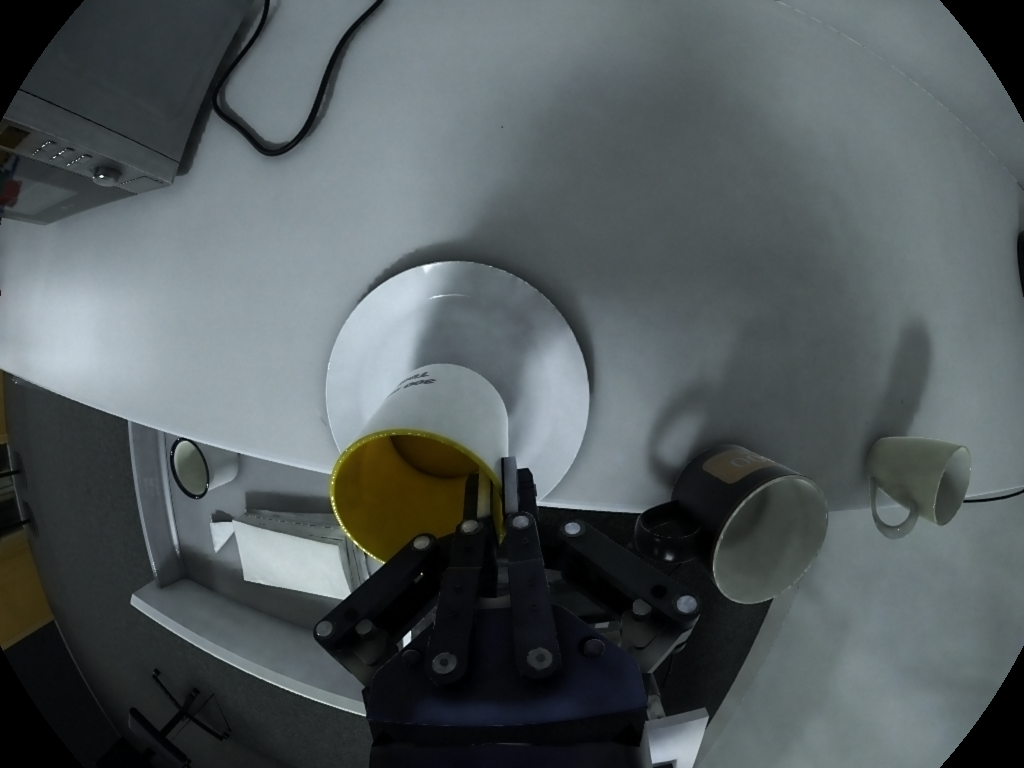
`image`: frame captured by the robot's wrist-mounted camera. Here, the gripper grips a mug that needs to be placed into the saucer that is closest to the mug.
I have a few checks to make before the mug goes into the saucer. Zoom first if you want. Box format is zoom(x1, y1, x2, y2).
zoom(220, 200, 740, 720)
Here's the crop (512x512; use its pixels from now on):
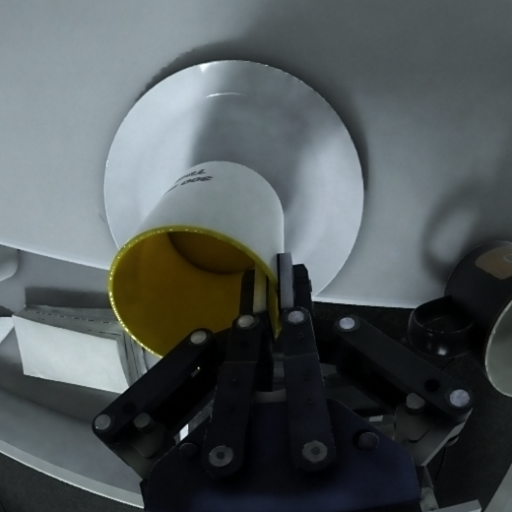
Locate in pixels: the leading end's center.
(222, 218)
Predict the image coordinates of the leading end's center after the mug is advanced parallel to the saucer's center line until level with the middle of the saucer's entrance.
(227, 214)
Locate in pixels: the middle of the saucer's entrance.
(226, 197)
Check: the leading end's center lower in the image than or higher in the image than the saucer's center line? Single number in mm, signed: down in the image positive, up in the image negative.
12.2
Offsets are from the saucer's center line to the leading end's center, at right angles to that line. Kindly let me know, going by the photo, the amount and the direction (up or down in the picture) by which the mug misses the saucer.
Down, 12.2 mm
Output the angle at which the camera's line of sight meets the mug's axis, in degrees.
26.7
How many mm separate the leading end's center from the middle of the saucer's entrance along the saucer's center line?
Can't tell exactly from nearly end-on: probably 0 to 18 mm. A look from the side would settle it.
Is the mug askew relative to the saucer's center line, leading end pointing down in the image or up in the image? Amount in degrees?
14.9 degrees up
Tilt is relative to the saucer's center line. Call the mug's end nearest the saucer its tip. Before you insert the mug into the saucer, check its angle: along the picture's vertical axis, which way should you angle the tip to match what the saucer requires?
Down
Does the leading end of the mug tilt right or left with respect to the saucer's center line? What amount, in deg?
2.6 degrees left
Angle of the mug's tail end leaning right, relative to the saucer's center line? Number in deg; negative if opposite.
2.6
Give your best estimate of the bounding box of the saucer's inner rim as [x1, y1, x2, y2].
[108, 64, 360, 320]
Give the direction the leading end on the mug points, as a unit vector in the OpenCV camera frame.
[0.00, -0.34, 0.94]
